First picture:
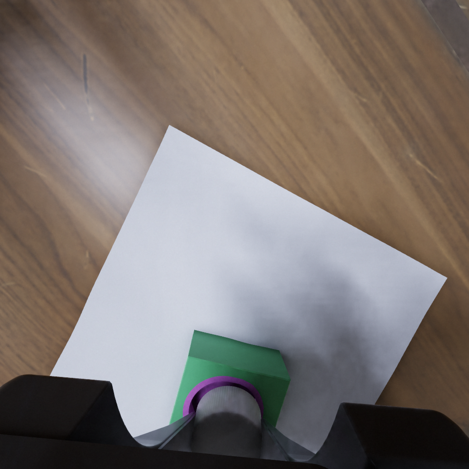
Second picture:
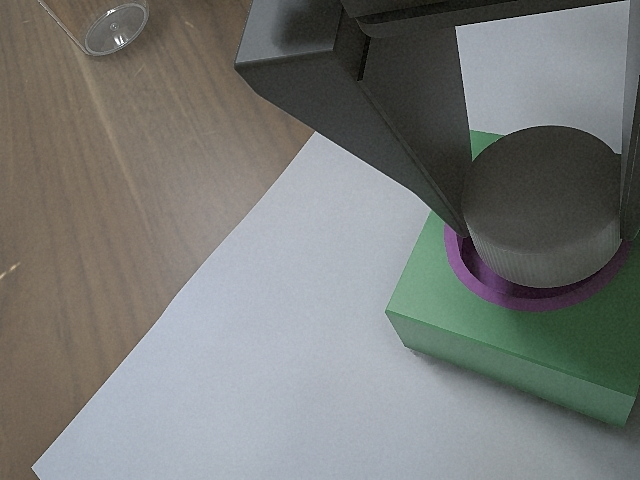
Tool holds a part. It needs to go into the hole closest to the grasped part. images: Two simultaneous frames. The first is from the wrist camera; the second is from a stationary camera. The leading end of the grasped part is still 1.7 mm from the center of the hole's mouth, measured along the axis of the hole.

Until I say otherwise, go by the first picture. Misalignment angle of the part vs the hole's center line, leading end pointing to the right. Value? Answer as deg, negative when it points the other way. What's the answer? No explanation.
5
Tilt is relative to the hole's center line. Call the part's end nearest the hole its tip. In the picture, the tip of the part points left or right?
right
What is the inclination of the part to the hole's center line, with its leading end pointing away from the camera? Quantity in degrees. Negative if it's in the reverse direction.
0
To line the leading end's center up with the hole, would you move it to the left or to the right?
Left
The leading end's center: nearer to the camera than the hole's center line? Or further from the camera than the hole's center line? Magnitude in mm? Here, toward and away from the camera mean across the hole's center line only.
0 mm
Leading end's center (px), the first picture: (229, 415)
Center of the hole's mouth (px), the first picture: (223, 412)
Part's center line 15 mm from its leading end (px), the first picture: (228, 440)
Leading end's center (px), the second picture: (548, 226)
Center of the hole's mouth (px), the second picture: (533, 228)
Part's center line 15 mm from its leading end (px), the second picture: (542, 194)
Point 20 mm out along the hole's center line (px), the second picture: (531, 185)
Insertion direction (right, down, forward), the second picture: [0.32, 0.49, 0.81]
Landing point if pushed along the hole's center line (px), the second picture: (548, 230)
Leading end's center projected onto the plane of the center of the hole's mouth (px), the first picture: (229, 413)
